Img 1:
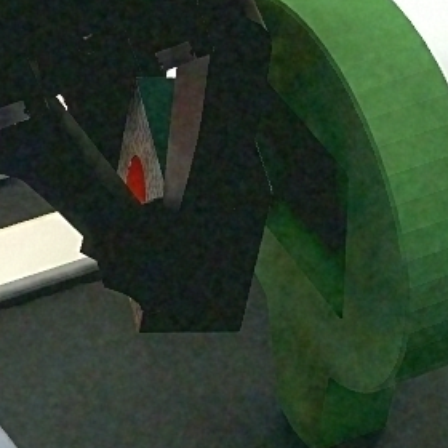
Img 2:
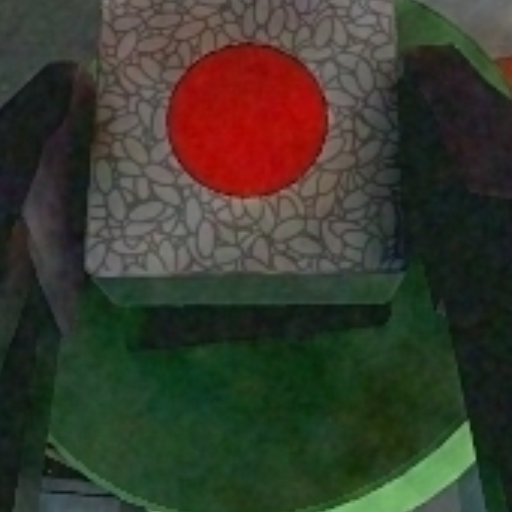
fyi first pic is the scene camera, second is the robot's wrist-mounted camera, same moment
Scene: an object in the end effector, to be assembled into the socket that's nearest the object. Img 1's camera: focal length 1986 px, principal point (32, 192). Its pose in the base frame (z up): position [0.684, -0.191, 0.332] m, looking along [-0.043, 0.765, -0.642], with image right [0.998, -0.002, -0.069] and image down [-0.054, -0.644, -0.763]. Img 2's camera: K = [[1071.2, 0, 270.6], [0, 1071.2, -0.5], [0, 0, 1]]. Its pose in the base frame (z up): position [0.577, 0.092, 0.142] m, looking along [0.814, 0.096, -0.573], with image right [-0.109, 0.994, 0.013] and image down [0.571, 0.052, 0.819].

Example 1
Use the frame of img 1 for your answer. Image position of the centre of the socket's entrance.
(298, 194)
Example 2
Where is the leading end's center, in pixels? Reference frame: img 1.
(237, 204)
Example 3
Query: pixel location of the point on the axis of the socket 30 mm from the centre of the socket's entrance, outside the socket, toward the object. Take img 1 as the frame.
(159, 240)
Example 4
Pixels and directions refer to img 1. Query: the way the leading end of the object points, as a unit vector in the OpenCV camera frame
[0.99, 0.00, 0.16]
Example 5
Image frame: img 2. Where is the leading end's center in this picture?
(251, 167)
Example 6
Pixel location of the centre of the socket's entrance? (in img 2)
(253, 208)
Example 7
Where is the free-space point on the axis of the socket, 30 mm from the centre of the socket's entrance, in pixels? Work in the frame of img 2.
(181, 111)
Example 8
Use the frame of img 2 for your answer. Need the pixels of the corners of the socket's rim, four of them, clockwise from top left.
(138, 113), (371, 76), (391, 324), (123, 352)
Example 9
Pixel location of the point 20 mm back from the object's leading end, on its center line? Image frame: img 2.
(247, 119)
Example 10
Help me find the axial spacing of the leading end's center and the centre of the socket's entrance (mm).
11.6 mm
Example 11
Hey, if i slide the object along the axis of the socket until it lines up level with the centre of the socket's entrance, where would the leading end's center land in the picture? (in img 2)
(275, 201)
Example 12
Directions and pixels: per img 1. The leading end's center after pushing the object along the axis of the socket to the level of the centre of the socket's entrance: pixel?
(290, 187)
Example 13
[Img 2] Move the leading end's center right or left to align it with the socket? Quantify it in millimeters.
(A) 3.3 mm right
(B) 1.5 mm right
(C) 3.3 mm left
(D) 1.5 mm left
C
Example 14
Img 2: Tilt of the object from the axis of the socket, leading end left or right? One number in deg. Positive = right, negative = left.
-15
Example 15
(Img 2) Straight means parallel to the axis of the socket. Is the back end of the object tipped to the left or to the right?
right
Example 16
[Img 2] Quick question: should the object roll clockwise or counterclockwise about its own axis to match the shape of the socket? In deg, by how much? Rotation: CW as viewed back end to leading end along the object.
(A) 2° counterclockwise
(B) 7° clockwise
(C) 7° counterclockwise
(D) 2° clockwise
A
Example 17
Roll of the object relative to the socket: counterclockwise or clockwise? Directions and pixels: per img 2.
clockwise
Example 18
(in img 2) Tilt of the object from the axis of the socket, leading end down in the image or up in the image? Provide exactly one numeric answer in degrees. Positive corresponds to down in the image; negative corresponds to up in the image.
-10
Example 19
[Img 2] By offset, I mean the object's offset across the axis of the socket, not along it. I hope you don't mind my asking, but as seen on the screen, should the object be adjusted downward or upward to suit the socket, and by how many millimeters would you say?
Downward, 0.7 mm
